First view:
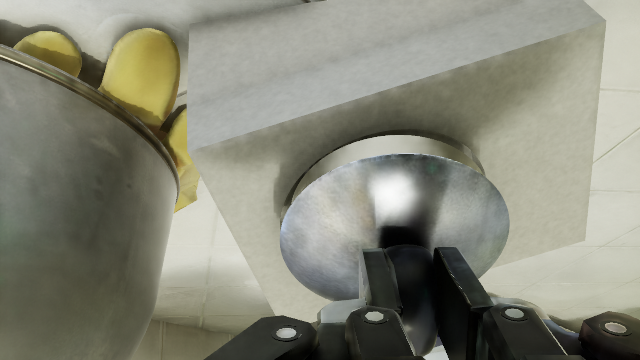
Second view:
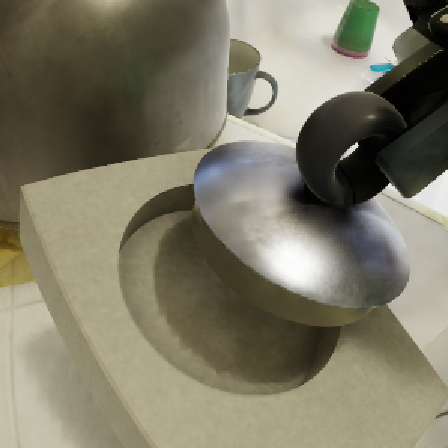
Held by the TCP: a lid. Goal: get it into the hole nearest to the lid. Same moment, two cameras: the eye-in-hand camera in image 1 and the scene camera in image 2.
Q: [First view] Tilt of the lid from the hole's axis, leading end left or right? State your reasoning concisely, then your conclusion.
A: Leading end at (389, 213)
30 mm back along its center line: (399, 283)
If it were straight, that would be at (415, 282)
The difference has a component of 14.8 px left
At about 3.31 px/mm, that's 14.8 / 3.31 = 4.5 mm
Its back end leans asin(4.5 / 30) = 9° that way, so its leading end points right
Answer: right

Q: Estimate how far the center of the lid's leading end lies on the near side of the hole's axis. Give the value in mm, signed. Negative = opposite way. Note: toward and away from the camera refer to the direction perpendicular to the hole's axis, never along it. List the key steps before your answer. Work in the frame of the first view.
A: The first view: leading end at (389, 213), hole at (385, 214)
The second view: leading end at (292, 240), hole at (240, 275)
Let g be the gap along the axis, d the offset away from the first view's camera, and s the offset to the right in the first view
s ≈ 1.7 mm
In the first view it looks 0.0 mm out along the axis: 0.74 g + 0.67 d = 0.0
In the second view it looks 19.1 mm out along the axis: 0.67 g - 0.7 d - 0.25 s = 19.1
Solving: g = 13.5 mm, d = -14.9 mm
Answer: 14.9
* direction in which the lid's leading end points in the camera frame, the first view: [-0.02, -0.67, 0.74]
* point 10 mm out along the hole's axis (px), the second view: (253, 258)
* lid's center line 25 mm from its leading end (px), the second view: (330, 180)
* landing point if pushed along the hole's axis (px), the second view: (273, 263)
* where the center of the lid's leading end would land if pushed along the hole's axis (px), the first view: (379, 186)
